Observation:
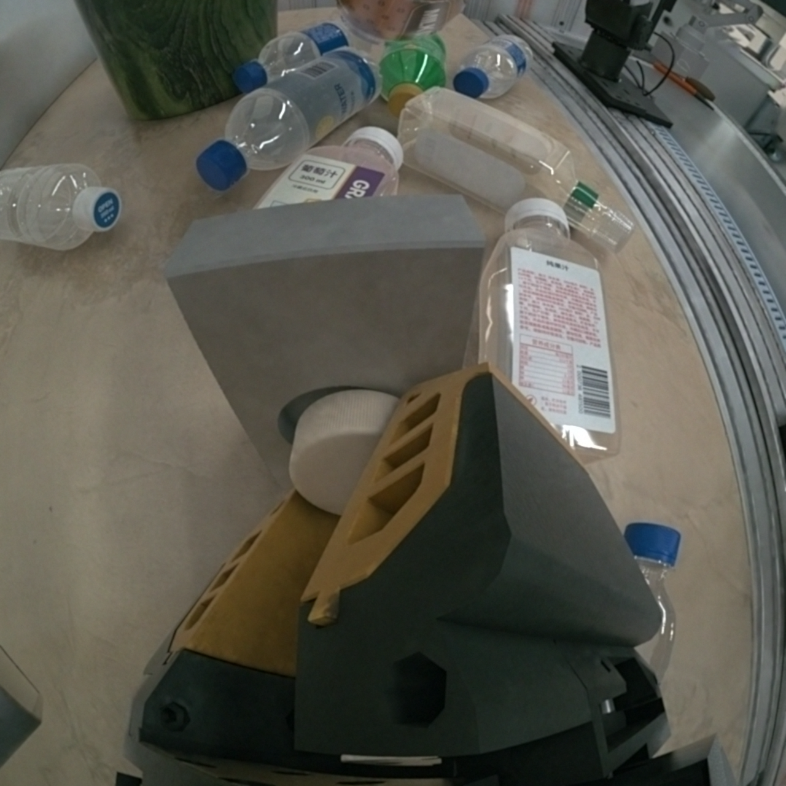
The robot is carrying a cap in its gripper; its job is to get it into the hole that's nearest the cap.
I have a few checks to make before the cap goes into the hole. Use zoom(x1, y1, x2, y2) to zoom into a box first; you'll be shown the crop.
zoom(190, 260, 510, 580)
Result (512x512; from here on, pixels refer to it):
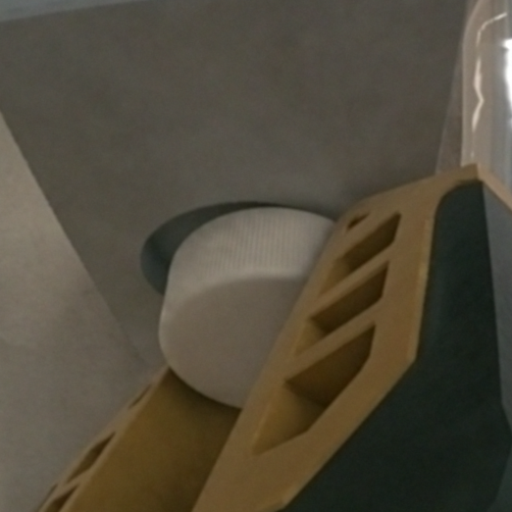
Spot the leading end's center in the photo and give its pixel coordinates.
(275, 290)
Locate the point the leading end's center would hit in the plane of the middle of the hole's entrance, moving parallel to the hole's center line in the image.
(274, 268)
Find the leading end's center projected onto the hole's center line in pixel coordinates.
(246, 289)
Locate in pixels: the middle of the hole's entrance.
(246, 267)
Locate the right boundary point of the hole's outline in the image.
(352, 263)
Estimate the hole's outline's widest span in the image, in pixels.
213 px
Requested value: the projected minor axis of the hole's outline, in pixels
115 px
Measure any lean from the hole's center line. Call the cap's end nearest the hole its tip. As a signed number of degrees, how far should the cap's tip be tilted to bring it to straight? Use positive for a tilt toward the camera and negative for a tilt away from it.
+13°
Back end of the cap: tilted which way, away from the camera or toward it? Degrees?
Toward the camera, 13°
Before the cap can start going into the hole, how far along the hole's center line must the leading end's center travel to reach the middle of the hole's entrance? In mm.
4.4 mm
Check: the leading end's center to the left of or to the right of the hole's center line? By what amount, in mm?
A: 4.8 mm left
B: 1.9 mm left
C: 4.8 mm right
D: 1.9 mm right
C
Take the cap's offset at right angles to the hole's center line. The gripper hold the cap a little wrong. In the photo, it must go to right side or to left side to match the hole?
Left side
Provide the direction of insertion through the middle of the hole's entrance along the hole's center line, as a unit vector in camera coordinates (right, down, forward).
[-0.09, -0.80, 0.60]
